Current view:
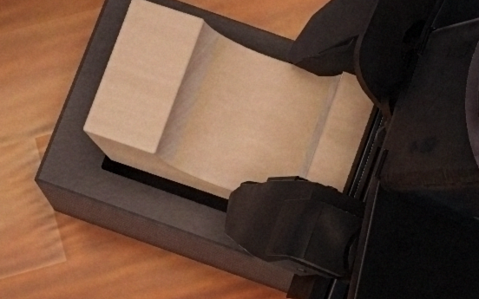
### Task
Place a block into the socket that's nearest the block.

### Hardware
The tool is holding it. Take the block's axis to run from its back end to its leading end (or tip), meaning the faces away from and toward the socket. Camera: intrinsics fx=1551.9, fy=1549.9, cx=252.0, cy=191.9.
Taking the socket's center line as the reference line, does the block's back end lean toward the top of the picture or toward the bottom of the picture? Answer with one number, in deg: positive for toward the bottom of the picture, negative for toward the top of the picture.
+1
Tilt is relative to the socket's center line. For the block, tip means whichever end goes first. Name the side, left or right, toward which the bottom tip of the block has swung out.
right
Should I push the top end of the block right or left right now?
Right
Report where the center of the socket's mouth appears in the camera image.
(264,148)
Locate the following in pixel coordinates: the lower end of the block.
(263,140)
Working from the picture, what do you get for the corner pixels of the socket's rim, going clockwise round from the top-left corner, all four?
(152,32), (427,127), (378,266), (100,168)
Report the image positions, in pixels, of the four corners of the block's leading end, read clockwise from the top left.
(155,36), (419,121), (374,249), (109,159)
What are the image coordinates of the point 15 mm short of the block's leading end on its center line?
(256,125)
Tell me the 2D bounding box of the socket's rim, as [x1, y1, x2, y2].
[100, 32, 427, 266]
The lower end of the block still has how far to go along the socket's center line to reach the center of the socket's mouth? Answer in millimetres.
Unclear from nearly end-on: roughly 0 to 13 mm. A side view would settle it.
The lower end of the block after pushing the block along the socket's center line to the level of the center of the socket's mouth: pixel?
(262,147)
